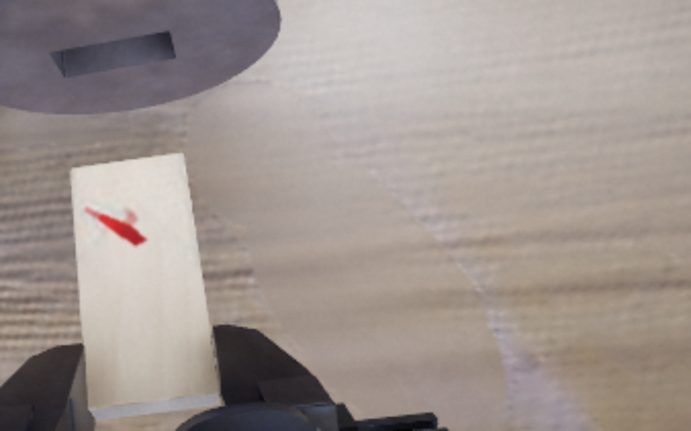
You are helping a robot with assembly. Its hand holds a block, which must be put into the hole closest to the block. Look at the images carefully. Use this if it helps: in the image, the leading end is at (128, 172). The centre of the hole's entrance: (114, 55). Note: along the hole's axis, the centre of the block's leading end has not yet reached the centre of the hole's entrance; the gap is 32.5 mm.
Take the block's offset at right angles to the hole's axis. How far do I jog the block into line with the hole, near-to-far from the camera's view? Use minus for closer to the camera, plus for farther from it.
-3 mm
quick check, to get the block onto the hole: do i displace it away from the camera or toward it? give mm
toward the camera, 3 mm
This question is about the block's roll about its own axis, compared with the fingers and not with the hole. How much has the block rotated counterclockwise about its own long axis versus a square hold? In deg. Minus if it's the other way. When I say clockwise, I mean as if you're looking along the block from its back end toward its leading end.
1
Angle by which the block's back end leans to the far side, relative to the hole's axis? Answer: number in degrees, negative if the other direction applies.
-12
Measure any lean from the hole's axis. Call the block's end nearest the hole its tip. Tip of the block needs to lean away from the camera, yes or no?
No
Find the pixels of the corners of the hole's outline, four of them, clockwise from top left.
(48, 52), (169, 30), (176, 58), (64, 78)
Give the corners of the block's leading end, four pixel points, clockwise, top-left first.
(69, 166), (183, 151), (184, 178), (77, 192)
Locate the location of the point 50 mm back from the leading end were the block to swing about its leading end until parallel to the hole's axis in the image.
(153, 367)
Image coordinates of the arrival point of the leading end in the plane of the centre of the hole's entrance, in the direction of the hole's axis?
(114, 60)
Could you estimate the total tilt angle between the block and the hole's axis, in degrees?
12°
